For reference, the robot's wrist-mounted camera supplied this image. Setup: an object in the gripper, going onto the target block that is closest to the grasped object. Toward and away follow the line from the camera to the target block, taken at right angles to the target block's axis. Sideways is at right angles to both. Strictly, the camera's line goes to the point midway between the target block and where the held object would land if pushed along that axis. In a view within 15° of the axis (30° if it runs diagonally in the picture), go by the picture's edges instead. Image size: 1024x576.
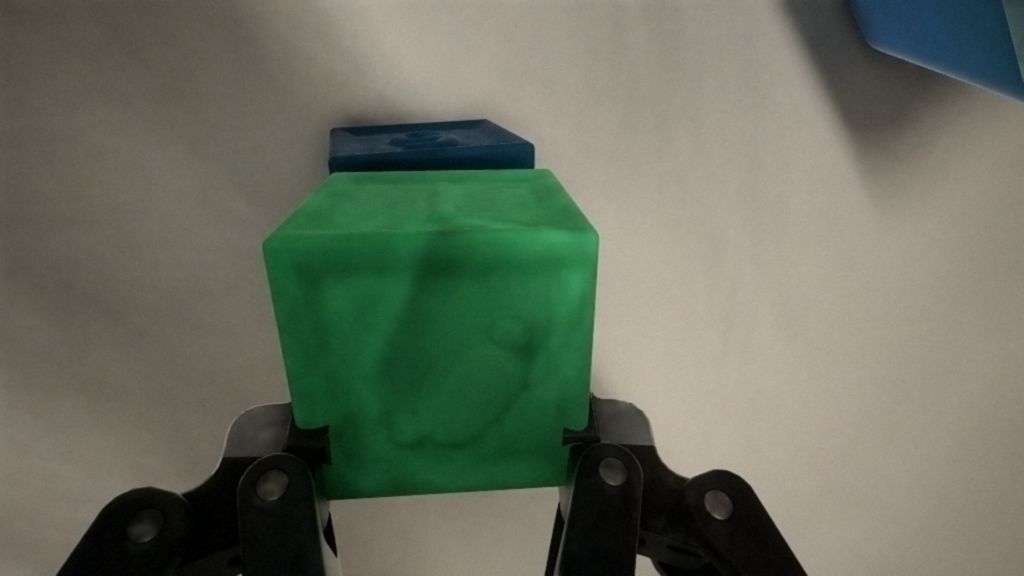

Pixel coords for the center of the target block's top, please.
(443, 248)

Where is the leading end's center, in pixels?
(448, 270)

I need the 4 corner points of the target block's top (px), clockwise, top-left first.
(326, 157), (536, 143), (535, 320), (355, 347)

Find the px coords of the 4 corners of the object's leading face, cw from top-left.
(330, 171), (552, 167), (547, 354), (355, 363)

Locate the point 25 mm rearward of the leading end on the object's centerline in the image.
(445, 311)

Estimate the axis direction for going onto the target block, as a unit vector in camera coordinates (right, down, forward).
[-0.28, -0.40, 0.87]

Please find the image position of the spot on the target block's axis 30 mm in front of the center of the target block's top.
(464, 291)

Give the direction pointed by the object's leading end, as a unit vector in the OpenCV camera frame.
[-0.08, -0.40, 0.91]

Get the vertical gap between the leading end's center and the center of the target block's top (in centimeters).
1.10

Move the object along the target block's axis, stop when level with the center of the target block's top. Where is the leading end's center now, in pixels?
(441, 256)

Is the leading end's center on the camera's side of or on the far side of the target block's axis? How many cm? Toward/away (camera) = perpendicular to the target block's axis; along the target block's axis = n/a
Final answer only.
0.20 cm to the far side

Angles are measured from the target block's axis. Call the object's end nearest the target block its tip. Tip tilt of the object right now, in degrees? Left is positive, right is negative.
-10°

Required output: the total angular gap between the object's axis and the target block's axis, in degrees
12
